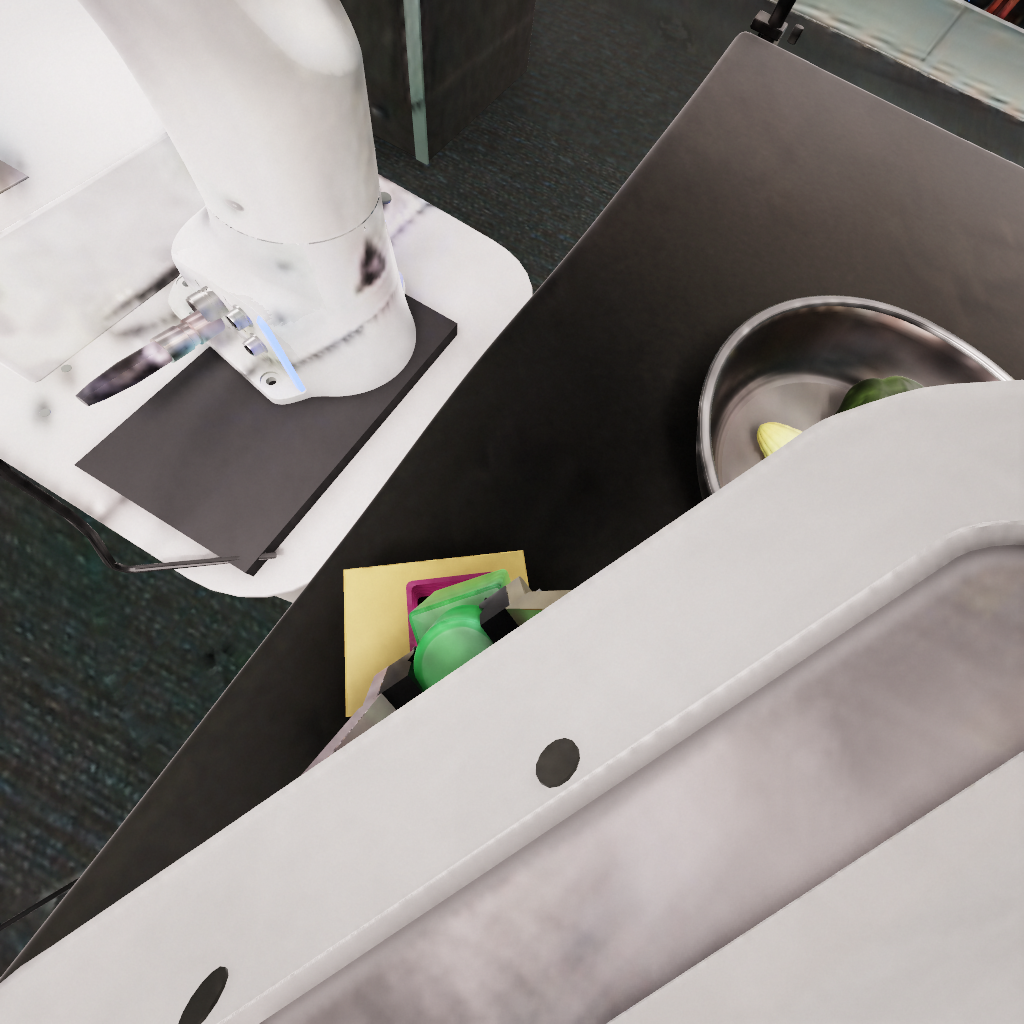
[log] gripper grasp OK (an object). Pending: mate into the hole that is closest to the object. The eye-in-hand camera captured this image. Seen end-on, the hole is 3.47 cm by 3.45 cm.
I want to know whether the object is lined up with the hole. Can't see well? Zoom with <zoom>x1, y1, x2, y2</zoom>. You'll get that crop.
<zoom>370, 450, 630, 710</zoom>
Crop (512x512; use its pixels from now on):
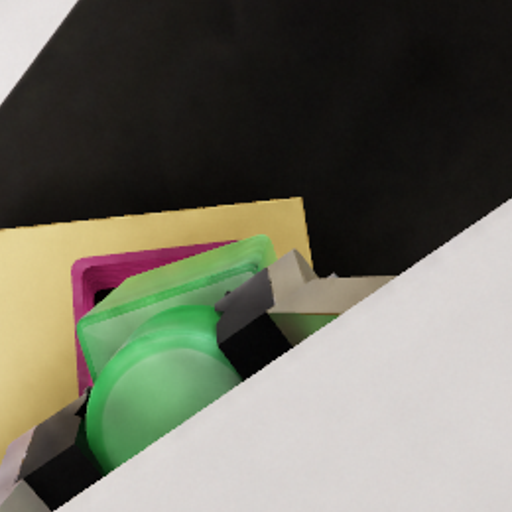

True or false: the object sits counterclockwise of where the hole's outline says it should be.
True.

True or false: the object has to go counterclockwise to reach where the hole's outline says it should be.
False.

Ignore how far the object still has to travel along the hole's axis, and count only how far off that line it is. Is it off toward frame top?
Yes

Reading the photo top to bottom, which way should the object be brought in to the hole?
Toward the bottom

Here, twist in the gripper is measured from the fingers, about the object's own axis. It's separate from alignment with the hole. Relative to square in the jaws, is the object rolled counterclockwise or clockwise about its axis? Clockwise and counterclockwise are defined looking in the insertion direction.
clockwise

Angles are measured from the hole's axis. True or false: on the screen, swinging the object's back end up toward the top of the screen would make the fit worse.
False

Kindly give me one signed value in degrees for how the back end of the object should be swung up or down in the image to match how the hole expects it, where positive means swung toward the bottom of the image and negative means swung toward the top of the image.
-19°

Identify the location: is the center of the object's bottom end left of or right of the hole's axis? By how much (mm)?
right, 9.5 mm

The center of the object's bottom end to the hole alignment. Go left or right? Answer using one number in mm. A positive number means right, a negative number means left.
-9.5
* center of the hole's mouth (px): [170, 340]
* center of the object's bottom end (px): [219, 329]
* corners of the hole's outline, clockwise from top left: [80, 267], [242, 248], [264, 415], [92, 442]
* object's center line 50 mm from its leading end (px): [181, 415]
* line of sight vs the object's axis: 15°
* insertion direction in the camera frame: [-0.13, 0.34, 0.93]

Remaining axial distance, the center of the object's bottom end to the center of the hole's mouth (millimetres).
Unclear when looking along the axis: roughly 0 to 19 mm. A side view would help.
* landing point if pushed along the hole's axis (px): [217, 333]
